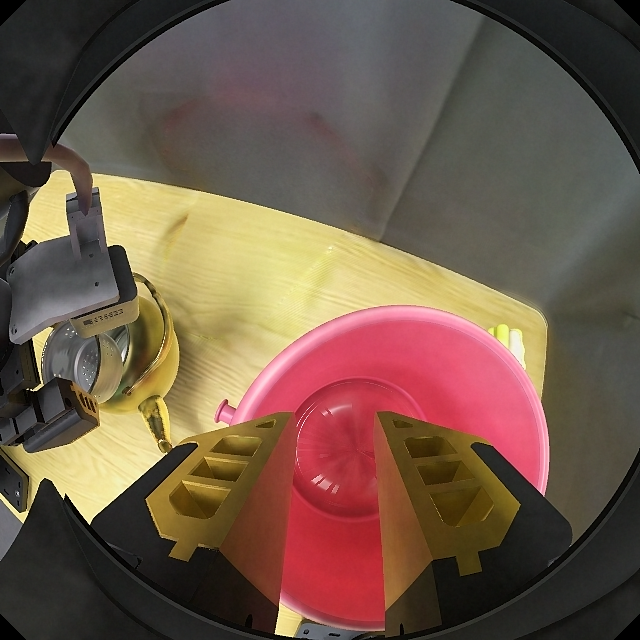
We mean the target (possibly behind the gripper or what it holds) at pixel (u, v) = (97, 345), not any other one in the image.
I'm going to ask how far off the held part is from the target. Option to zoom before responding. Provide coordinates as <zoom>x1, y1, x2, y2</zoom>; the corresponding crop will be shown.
<zoom>0, 260, 220, 480</zoom>
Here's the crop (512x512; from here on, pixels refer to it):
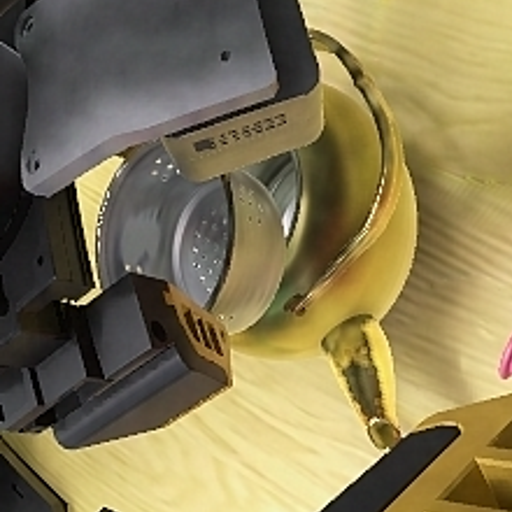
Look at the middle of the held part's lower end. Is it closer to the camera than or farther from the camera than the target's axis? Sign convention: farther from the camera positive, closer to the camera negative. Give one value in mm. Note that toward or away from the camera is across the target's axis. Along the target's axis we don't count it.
-13
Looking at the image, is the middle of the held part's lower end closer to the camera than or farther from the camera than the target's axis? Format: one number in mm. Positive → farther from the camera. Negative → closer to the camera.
-13
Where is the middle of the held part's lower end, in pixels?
x=227, y=253
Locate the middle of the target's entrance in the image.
x=227, y=199
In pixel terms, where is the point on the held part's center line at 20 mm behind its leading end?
x=196, y=244
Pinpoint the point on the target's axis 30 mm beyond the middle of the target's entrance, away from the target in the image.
x=183, y=182
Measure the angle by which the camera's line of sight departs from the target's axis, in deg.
40
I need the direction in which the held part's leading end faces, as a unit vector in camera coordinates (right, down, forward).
[-0.05, 0.28, 0.96]
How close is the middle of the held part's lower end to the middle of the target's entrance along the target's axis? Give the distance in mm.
7 mm
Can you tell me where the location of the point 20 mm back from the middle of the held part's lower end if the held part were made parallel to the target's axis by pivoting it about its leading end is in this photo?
x=197, y=245
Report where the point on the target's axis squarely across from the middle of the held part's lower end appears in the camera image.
x=217, y=195
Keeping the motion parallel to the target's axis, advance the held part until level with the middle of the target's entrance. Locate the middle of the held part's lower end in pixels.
x=238, y=255
